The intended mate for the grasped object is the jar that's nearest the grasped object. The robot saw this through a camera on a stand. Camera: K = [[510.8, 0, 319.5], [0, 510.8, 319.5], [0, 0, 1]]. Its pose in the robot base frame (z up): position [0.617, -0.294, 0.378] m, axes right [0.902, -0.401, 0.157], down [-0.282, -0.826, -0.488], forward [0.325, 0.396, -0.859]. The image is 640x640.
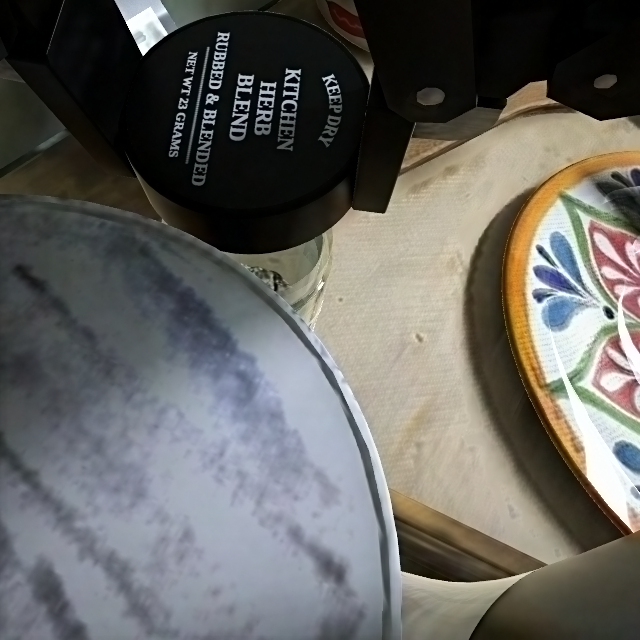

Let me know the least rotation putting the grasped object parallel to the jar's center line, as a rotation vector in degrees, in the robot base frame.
[-6, 12, 0]

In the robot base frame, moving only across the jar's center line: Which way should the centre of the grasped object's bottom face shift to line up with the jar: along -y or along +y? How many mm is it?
+y, 0.3 mm

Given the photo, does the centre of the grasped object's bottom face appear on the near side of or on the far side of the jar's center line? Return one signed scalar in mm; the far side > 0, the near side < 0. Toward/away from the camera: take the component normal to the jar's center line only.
-0.2

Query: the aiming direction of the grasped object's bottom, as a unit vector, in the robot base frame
[0.20, 0.11, -0.97]

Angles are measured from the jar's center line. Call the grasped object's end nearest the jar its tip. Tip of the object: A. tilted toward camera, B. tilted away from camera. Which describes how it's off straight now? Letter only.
B

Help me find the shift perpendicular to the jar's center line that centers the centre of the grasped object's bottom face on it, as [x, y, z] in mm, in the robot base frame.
[-0.1, 0.3, 0.0]
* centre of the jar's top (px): x=249, y=228
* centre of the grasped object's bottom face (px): x=254, y=152
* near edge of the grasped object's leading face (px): x=251, y=255
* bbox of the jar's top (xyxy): [161, 166, 332, 300]
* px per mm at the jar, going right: 3.9
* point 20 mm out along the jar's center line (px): x=252, y=171
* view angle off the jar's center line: 39°
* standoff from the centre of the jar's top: 25.8 mm
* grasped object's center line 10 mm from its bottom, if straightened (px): x=257, y=113
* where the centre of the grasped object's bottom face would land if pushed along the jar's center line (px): x=250, y=229
